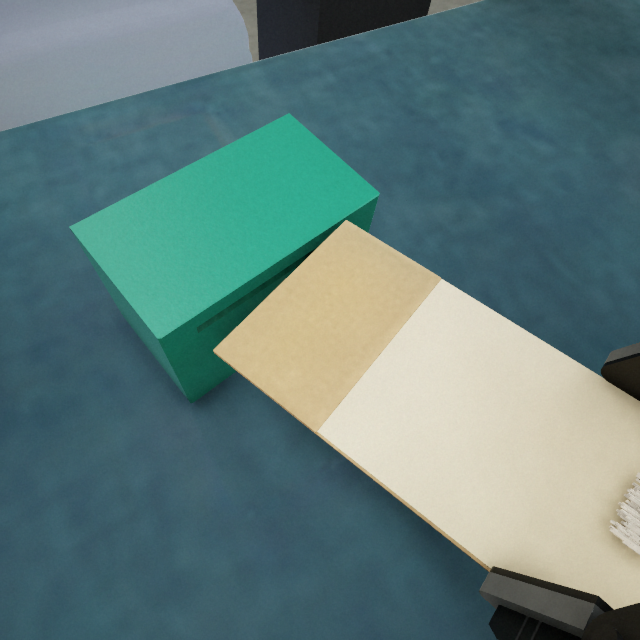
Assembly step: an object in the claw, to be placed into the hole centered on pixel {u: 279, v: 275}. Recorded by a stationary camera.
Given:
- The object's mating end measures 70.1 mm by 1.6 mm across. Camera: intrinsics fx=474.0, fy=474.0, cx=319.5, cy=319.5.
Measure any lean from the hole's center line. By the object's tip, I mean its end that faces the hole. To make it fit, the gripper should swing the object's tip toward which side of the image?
Right

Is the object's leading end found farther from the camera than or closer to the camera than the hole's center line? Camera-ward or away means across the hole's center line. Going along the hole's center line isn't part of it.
Closer

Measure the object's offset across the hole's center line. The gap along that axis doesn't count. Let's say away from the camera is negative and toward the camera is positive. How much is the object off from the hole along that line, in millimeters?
+11.7 mm

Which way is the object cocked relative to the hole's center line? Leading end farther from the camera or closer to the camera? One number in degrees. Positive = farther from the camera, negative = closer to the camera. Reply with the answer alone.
0

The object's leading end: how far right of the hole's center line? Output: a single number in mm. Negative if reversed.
0.0

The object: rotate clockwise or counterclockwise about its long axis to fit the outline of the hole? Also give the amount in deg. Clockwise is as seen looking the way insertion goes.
1 degree clockwise

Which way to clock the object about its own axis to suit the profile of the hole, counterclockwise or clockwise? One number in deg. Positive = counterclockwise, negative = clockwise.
-1
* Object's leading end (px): (284, 279)
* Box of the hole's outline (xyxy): [196, 224, 351, 333]
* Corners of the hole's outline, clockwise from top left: (196, 327), (351, 224), (349, 231), (198, 333)
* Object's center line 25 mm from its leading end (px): (341, 320)
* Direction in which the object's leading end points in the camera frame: [-0.77, -0.56, 0.30]
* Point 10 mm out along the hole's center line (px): (296, 293)
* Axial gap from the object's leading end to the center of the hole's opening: 7.7 mm
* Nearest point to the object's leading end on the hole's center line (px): (292, 289)
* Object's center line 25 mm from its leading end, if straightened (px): (332, 330)
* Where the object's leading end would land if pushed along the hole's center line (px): (269, 265)
